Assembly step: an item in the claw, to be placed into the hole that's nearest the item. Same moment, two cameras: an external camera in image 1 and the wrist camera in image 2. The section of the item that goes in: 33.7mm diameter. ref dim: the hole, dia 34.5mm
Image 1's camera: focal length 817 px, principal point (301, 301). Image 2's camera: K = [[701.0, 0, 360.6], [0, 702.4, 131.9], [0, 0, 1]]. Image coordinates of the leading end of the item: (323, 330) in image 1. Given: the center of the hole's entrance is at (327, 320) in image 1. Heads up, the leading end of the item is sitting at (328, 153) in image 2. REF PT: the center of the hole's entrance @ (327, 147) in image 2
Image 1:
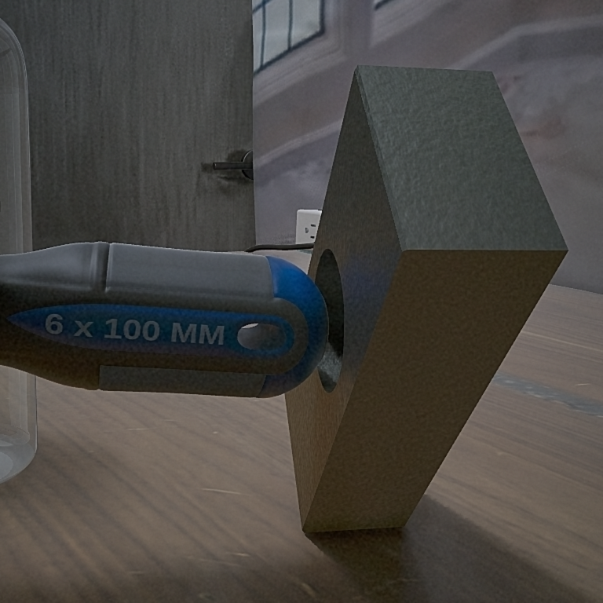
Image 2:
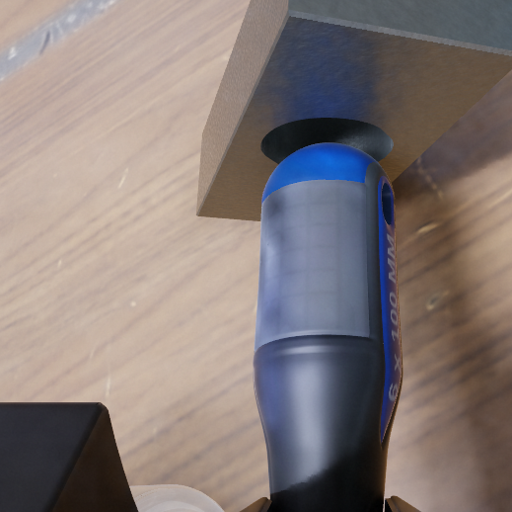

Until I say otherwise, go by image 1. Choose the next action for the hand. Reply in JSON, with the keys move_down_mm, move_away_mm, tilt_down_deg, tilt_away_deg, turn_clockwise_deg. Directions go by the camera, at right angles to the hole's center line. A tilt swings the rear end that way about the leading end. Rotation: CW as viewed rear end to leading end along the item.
{"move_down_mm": -2.4, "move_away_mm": -1.4, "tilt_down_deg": 4, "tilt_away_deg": 3, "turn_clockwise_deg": 0}

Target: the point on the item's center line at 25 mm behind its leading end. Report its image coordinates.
(221, 324)

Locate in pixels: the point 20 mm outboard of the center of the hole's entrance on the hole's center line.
(245, 321)

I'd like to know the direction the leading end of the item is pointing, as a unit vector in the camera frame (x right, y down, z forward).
[0.97, 0.07, 0.23]

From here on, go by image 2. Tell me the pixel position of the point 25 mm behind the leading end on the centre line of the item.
(328, 241)

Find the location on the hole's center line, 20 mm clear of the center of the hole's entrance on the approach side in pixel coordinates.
(327, 219)

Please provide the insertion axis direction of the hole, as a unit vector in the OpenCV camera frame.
[-0.03, -0.90, 0.43]

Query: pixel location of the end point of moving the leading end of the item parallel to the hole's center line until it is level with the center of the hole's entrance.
(328, 151)

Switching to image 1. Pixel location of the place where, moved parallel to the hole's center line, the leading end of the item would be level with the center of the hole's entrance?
(326, 330)
